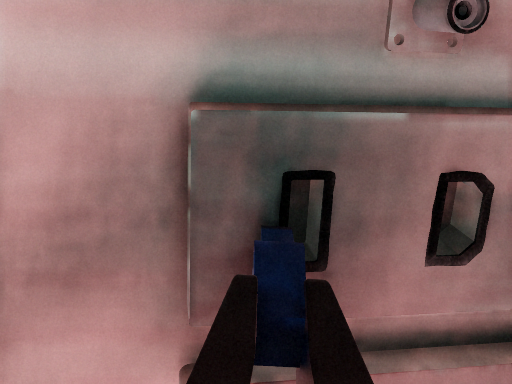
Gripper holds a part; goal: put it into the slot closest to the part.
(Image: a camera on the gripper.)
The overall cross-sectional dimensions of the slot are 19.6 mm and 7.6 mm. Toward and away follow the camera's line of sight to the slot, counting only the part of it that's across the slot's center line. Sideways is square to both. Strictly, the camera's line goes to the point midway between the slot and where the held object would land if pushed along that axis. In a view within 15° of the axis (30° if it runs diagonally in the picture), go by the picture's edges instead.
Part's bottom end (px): [273, 265]
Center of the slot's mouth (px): [304, 222]
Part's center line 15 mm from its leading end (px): [275, 303]
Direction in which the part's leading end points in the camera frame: [0.00, -0.34, 0.94]

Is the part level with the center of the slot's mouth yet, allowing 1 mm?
No
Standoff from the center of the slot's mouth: 5 mm
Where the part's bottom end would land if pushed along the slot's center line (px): [269, 256]
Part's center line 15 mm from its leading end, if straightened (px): [289, 302]

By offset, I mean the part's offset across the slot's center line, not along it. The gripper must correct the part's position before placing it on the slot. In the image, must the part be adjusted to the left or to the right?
To the right

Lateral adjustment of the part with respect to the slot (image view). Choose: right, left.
Right

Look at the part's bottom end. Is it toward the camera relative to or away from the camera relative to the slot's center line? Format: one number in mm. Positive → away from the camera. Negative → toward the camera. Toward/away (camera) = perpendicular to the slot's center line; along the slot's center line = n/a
3

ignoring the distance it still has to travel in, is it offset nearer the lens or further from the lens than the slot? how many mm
further from the lens, 3 mm

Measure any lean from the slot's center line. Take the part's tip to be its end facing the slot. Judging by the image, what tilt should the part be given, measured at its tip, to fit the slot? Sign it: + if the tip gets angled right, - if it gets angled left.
-9°

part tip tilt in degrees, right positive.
9

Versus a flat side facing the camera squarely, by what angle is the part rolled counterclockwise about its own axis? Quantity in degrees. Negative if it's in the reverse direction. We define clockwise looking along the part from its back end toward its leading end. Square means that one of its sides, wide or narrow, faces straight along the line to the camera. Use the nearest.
-7

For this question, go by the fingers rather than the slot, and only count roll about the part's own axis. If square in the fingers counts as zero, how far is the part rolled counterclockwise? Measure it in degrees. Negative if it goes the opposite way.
1
